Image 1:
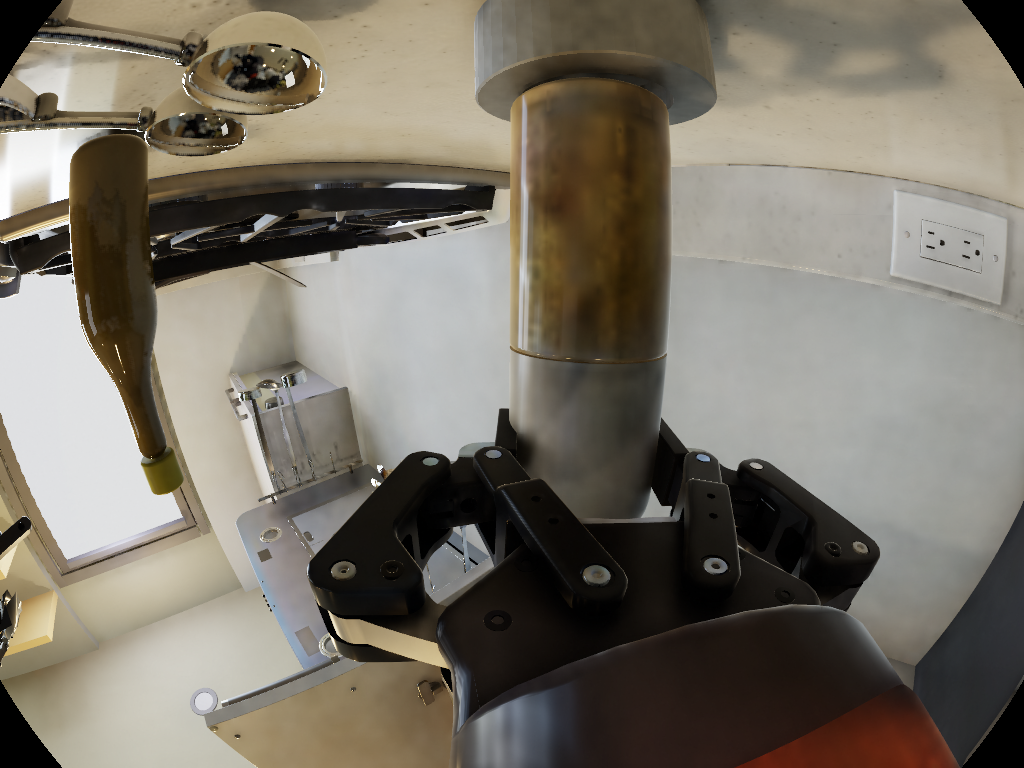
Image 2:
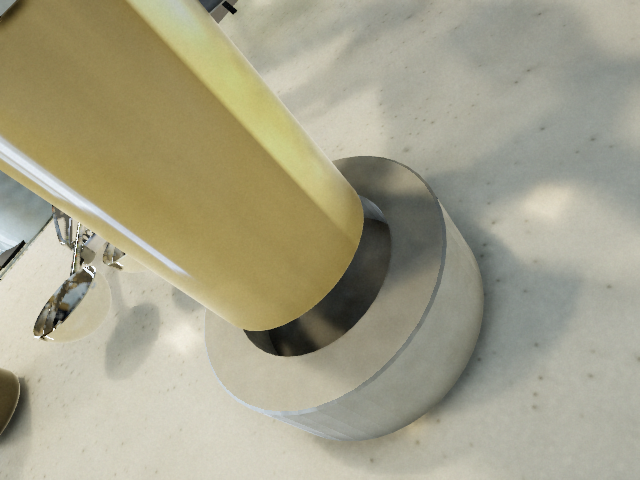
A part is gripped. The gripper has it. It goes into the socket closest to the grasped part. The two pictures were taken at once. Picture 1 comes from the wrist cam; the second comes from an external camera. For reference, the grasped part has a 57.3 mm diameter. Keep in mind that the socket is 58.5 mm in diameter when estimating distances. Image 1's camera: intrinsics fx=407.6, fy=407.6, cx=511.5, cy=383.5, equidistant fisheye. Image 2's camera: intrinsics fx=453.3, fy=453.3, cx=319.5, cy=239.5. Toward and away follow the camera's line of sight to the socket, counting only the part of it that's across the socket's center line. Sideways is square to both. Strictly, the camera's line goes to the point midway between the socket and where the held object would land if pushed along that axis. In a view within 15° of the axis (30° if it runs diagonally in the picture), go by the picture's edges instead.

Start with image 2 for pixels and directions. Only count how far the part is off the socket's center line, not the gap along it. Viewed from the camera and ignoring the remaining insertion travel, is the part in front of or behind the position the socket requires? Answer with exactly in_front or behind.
behind
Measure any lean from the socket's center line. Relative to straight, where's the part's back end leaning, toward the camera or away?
It's leaning away from the camera.
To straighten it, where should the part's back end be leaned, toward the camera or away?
It should be leaned toward the camera.
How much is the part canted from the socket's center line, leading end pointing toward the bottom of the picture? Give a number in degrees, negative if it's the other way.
2
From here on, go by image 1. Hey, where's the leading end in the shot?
(589, 110)
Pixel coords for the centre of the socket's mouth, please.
(596, 101)
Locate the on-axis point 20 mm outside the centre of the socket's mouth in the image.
(598, 149)
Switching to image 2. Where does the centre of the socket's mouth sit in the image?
(307, 267)
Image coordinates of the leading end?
(288, 251)
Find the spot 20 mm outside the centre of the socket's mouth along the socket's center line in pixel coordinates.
(269, 235)
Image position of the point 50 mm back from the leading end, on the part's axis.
(169, 143)
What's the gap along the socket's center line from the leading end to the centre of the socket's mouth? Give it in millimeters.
5.6 mm
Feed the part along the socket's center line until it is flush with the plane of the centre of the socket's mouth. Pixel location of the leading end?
(298, 259)
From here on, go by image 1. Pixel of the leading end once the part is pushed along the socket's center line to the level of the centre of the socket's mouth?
(588, 97)
